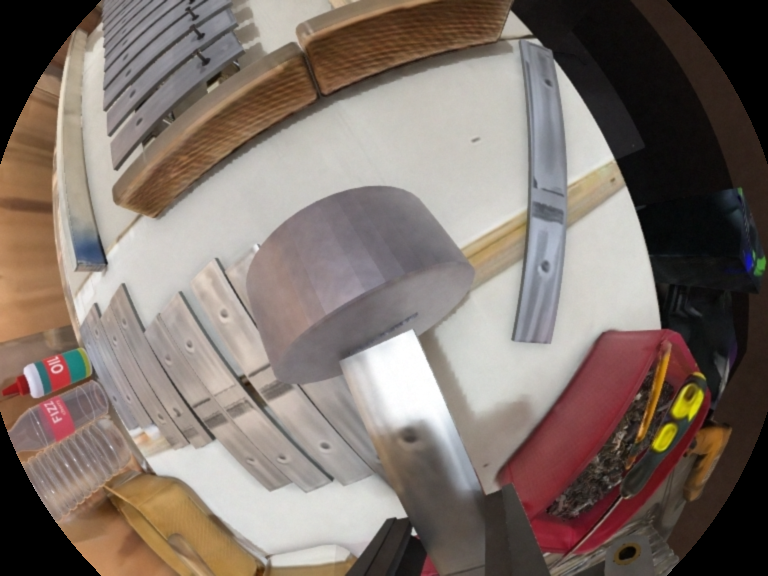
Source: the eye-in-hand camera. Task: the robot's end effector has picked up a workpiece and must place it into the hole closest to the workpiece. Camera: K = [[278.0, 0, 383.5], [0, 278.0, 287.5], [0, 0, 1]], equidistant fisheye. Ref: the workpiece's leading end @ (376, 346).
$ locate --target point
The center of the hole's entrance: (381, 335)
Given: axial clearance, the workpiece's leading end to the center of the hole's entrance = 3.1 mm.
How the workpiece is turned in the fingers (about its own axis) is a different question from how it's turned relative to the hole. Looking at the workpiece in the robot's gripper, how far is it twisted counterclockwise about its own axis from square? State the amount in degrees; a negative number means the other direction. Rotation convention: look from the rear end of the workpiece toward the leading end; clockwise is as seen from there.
-5

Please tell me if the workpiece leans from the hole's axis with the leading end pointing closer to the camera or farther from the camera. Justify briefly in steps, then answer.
If it were straight, the workpiece would be seen about 77° from end-on
It's seen about 83° from end-on
Its rear end leans 83 - 77 = 6° farther from the camera, so its leading end points closer to the camera
Answer: closer

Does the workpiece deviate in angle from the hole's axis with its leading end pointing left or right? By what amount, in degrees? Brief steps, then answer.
Leading end at (376, 346)
50 mm back along its center line: (424, 458)
If it were straight, that would be at (438, 456)
The difference has a component of 14.0 px left
At about 2.6 px/mm, that's 14.0 / 2.6 = 5.4 mm
Its rear end leans asin(5.4 / 50) = 6° that way, so its leading end points right
Answer: right, 6 degrees

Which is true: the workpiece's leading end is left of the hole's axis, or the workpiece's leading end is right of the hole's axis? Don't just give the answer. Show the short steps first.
Leading end at (376, 346), hole at (381, 335)
Gap along the axis ≈ 3.1 mm
Pushed straight in, it lands at (372, 339)
Its miss has a component of 10.1 px left
Scale that way ≈ 2.48 px/mm
Offset = 10.1 / 2.48 = 4.1 mm
Answer: left

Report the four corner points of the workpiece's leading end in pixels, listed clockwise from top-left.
(338, 361), (413, 328), (414, 329), (342, 361)

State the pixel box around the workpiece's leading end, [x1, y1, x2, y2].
[338, 328, 414, 361]

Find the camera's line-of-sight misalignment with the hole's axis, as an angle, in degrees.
76 degrees

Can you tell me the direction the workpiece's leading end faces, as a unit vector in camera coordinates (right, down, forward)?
[-0.38, -0.88, 0.29]
